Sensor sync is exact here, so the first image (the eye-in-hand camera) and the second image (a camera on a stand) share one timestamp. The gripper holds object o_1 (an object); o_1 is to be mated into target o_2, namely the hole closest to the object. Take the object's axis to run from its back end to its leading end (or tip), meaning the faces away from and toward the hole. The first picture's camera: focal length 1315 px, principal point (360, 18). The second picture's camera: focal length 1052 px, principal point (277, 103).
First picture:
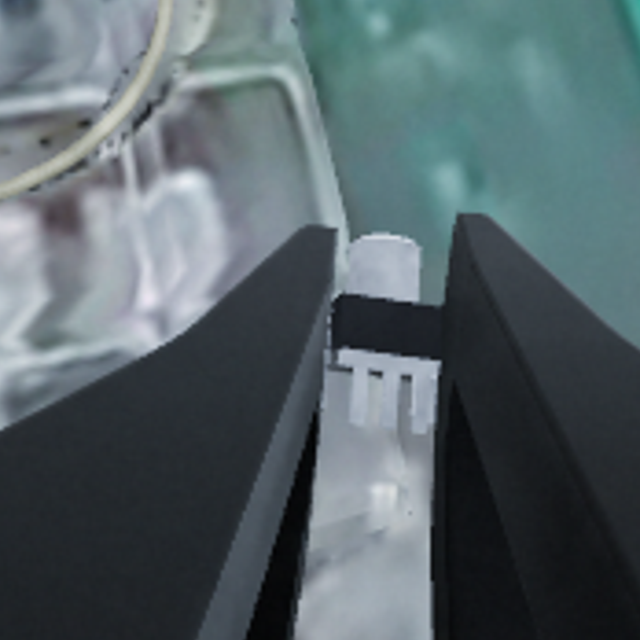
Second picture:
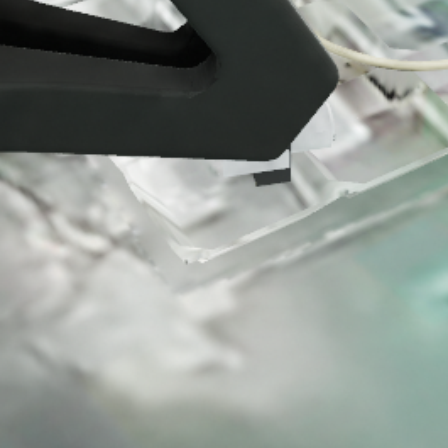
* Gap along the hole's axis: 9.4 mm
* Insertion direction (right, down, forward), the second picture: [-0.01, 0.71, 0.70]
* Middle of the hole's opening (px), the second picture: (230, 182)
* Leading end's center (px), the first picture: (364, 349)
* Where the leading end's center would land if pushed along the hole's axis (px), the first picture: (337, 368)

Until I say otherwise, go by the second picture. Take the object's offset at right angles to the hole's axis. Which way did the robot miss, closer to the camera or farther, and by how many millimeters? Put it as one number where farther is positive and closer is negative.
-3.8 mm

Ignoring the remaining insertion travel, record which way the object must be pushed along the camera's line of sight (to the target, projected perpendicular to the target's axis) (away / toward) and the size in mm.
Away, 3.8 mm
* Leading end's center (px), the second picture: (266, 157)
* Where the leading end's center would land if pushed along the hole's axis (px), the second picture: (266, 202)
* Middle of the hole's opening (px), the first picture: (287, 407)
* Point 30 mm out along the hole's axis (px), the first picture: (377, 343)

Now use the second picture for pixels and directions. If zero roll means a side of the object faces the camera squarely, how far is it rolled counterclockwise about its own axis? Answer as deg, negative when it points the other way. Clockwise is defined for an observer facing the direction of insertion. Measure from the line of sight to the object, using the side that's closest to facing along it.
10.4
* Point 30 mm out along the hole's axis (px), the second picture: (226, 19)
